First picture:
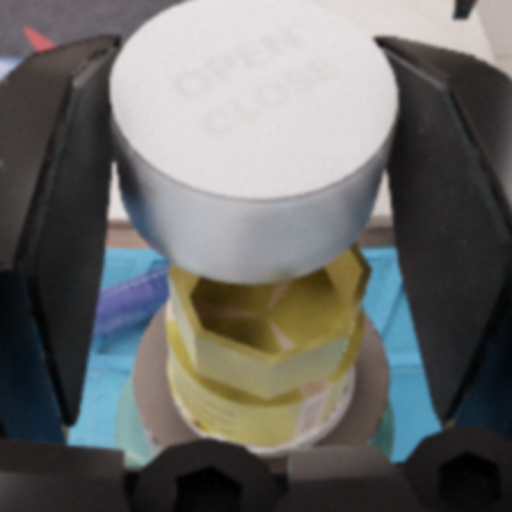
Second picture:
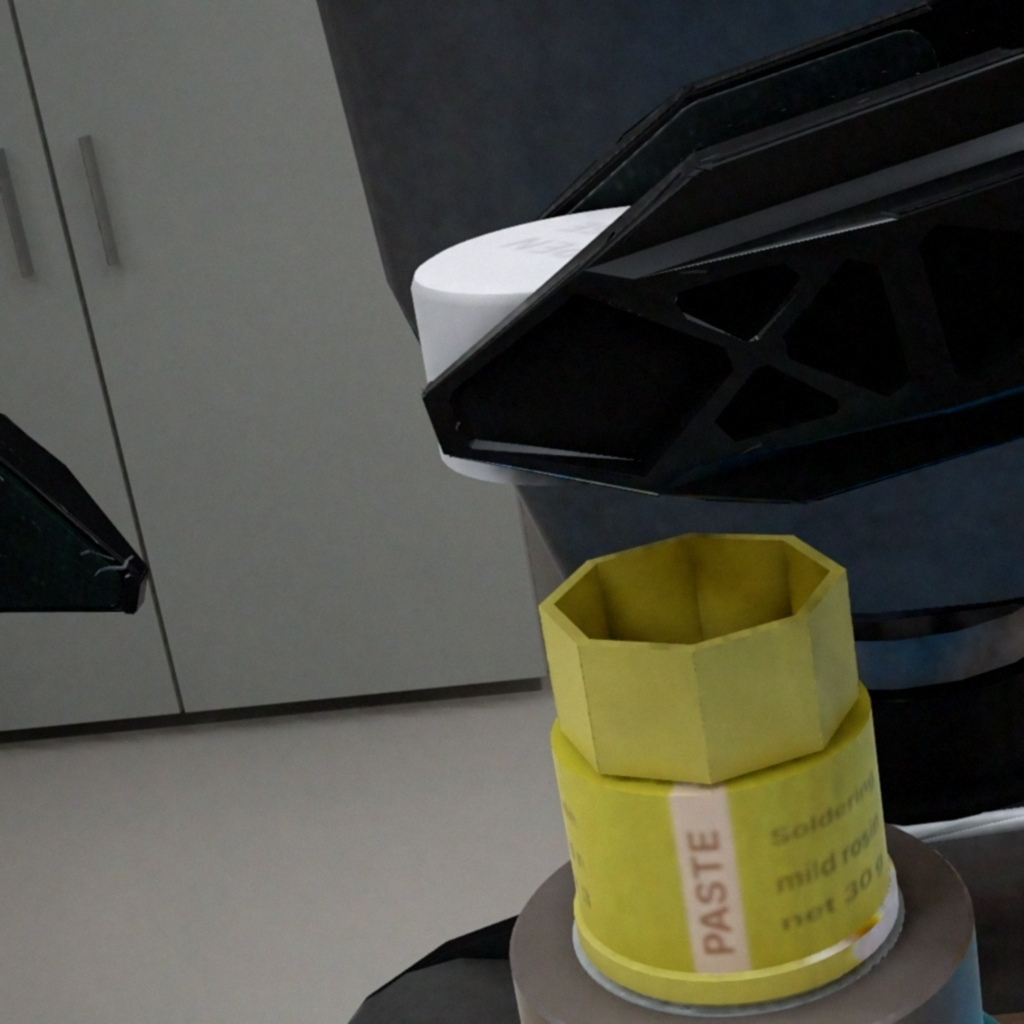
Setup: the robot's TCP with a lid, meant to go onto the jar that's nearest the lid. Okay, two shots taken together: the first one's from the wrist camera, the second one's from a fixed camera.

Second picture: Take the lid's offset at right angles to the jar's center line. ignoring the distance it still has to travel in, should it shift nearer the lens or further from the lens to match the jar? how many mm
further from the lens, 3.5 mm
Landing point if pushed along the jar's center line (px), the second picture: [647, 607]
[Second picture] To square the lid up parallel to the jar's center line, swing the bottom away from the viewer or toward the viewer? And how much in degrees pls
1 degree away
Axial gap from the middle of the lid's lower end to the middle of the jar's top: 19.0 mm
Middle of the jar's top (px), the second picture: [690, 587]
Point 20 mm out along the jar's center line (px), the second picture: [663, 395]
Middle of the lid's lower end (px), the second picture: [620, 423]
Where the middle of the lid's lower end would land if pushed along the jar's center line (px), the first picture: [245, 247]
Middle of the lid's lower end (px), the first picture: [248, 171]
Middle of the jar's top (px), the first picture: [270, 271]
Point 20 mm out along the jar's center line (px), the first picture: [278, 192]
